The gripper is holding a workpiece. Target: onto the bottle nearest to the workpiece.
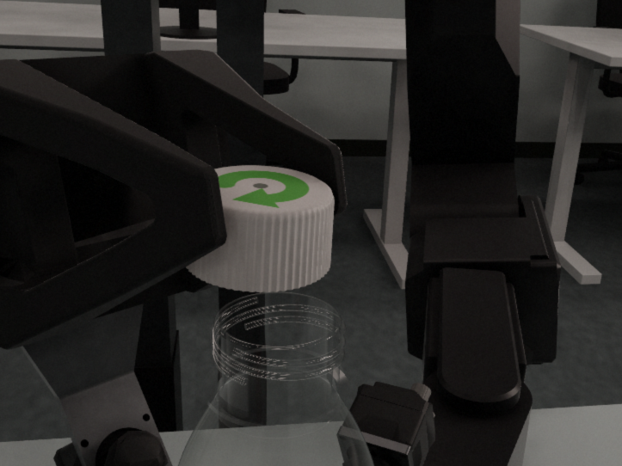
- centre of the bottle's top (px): (278, 317)
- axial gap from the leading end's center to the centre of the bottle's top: 10.2 mm
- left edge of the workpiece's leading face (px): (184, 257)
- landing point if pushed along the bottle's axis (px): (258, 301)
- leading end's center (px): (258, 260)
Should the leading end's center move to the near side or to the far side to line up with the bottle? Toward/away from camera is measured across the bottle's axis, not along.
near side
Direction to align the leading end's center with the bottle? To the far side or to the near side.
near side
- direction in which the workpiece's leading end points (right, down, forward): [-0.09, 0.90, 0.42]
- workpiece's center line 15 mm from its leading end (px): (260, 195)
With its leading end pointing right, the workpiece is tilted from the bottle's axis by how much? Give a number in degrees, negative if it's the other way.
-2
